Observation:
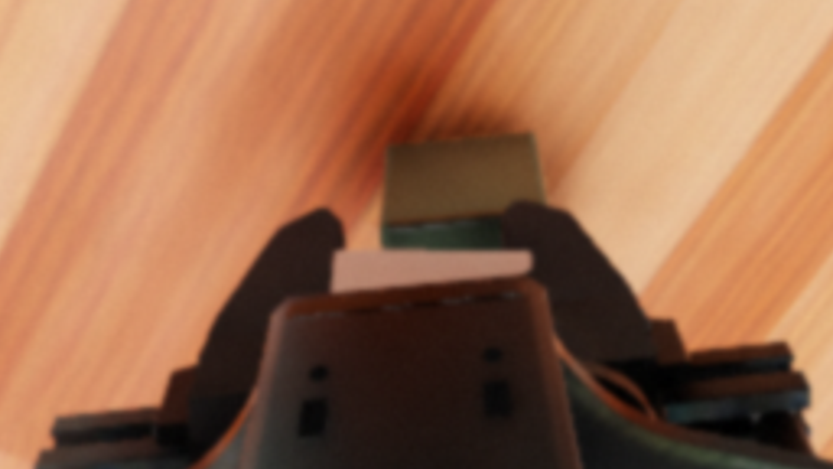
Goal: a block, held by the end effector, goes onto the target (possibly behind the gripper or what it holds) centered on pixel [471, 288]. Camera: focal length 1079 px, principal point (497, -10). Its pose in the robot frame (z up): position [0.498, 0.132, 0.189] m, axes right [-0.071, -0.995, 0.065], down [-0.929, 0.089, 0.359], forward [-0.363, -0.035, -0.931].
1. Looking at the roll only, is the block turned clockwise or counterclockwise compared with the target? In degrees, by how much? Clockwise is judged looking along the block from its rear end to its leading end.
Clockwise, 8°

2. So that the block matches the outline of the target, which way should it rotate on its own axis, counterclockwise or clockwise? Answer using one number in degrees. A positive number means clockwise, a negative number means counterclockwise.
-8

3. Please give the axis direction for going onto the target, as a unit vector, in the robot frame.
[0.00, 0.00, -1.00]

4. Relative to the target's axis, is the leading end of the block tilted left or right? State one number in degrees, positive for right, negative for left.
-1

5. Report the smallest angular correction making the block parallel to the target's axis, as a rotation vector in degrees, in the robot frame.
[-1, 0, 0]

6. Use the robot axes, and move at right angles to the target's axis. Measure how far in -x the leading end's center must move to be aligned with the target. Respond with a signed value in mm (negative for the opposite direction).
+8.3

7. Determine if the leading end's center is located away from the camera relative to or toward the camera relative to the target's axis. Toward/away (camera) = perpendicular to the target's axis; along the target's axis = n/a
Toward

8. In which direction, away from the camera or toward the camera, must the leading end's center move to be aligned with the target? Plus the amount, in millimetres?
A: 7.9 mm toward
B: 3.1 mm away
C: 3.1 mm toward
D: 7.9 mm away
D

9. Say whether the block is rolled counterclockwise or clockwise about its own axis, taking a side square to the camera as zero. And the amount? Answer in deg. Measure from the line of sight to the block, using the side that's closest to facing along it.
Clockwise, 3°

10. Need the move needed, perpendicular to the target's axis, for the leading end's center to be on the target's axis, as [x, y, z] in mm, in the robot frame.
[-8.3, -6.8, 0.0]
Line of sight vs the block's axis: 39°
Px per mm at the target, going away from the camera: 4.7
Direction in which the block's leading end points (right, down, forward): [-0.07, -0.37, 0.93]

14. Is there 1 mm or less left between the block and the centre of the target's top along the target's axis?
No
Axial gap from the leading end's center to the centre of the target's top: 19.6 mm
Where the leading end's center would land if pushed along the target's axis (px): (428, 253)
